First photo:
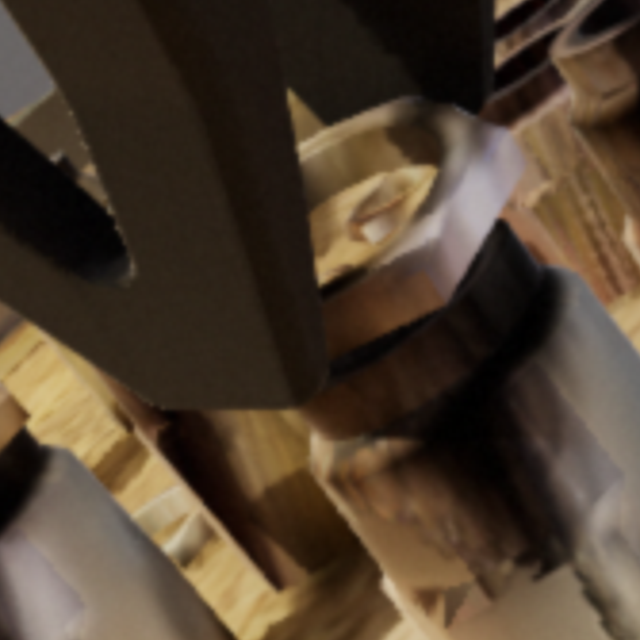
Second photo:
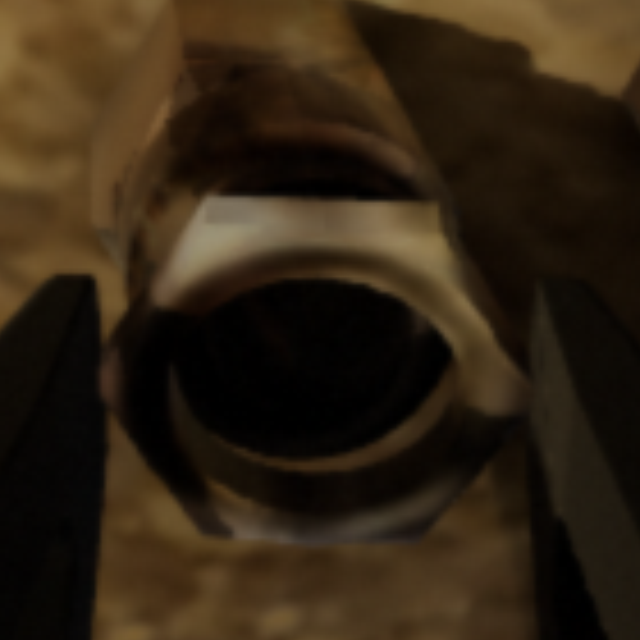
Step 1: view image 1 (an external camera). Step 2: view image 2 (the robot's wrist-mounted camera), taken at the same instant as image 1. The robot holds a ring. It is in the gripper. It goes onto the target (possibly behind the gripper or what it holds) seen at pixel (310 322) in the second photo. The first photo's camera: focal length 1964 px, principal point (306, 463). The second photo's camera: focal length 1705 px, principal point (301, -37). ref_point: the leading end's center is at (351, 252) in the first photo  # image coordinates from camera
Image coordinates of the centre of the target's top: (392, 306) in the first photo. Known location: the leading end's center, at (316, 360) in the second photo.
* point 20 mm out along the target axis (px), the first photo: (230, 91)
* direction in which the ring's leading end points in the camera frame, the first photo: [0.51, 0.68, 0.52]
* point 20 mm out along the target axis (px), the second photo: (354, 469)
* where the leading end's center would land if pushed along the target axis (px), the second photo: (306, 326)
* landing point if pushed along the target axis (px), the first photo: (393, 307)

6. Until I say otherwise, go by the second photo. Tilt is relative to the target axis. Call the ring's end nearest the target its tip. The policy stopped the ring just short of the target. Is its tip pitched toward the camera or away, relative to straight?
Its tip is pitched toward the camera.

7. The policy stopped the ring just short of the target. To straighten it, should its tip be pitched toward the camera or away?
Its tip should be pitched away from the camera.

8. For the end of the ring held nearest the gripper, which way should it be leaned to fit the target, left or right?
right

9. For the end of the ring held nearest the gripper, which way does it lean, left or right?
left

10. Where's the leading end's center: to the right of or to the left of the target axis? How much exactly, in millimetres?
0 mm

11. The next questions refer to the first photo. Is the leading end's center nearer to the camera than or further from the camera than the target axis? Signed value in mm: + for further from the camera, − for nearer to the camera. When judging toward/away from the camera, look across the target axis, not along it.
0
